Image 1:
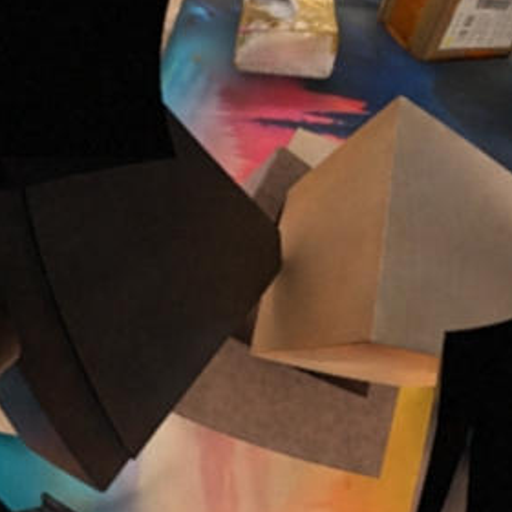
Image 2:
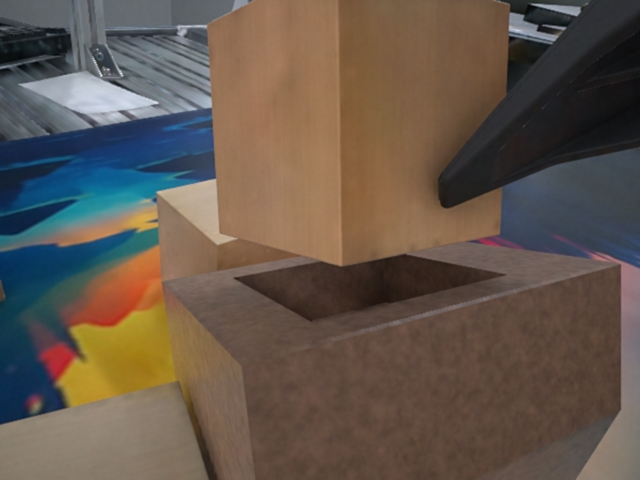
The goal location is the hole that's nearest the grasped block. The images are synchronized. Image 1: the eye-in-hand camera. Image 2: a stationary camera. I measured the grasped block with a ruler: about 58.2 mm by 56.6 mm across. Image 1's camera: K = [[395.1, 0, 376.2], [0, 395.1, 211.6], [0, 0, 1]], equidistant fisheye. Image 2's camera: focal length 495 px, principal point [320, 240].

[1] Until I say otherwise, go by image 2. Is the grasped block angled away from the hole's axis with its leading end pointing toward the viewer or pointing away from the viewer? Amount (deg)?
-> 1.4° away
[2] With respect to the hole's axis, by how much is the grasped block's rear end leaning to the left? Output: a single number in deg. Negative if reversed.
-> -4.1
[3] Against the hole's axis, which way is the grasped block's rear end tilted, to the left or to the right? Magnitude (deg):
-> 4.1° right
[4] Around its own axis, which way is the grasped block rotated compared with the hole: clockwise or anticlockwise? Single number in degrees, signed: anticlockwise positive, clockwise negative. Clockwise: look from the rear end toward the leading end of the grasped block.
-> 10.0
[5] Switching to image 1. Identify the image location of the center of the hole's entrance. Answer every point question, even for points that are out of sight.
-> [325, 299]
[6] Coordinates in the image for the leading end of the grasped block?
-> [345, 293]
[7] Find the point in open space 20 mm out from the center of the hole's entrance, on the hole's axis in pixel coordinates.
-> [359, 288]
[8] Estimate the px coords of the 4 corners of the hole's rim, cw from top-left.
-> [286, 195], [396, 271], [366, 398], [225, 334]
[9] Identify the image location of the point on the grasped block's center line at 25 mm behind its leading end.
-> [392, 277]
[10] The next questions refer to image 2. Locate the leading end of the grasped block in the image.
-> [353, 234]
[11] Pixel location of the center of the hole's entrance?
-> [356, 276]
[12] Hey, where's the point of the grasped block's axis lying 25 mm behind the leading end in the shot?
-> [352, 146]
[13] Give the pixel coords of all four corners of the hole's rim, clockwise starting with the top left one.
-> [232, 277], [382, 249], [508, 274], [312, 322]
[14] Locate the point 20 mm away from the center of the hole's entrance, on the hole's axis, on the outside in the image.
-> [351, 208]
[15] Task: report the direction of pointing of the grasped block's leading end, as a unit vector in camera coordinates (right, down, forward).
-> [0.02, 0.98, 0.18]
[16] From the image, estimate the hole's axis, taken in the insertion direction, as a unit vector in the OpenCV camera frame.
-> [0.09, 0.98, 0.15]
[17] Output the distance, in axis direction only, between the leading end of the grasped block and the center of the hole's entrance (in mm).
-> 12.4
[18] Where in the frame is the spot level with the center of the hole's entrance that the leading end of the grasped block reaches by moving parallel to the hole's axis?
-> [356, 276]
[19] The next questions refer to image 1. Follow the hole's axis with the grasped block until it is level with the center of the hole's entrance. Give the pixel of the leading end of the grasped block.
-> [325, 299]
